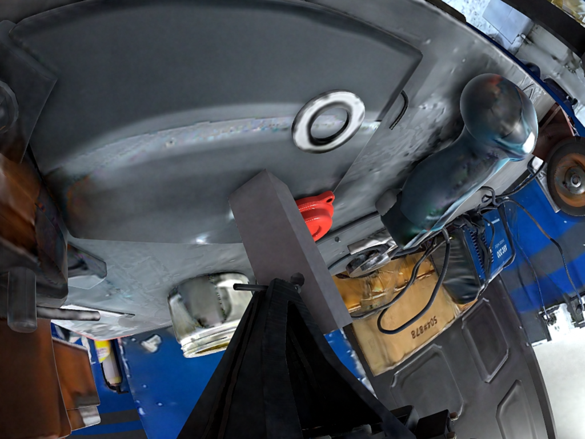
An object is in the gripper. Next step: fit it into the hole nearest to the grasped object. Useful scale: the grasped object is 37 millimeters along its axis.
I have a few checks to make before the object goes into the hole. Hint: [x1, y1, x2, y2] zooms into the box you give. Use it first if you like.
[240, 250, 340, 350]
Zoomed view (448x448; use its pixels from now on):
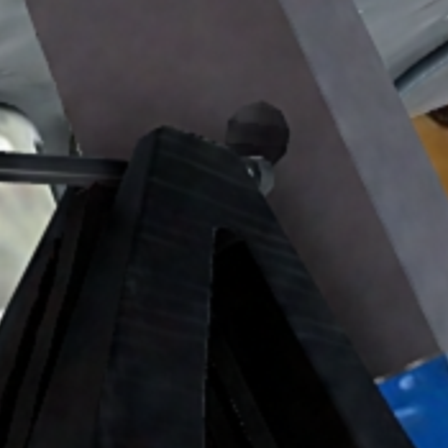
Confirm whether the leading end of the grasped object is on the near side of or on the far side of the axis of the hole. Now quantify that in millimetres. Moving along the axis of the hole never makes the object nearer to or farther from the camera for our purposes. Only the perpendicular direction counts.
Near side, 1.8 mm
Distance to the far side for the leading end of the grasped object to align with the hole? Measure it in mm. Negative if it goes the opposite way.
1.8
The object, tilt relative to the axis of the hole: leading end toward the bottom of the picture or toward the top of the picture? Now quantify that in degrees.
Up, 1°
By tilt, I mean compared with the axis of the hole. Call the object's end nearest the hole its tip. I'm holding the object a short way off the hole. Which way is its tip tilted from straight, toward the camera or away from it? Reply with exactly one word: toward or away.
toward
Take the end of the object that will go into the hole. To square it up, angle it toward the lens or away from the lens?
Away from the lens
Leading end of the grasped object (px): (260, 177)
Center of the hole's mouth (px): (256, 136)
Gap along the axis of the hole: 2.4 mm
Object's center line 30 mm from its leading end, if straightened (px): (100, 170)
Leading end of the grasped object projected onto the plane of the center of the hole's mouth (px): (270, 177)
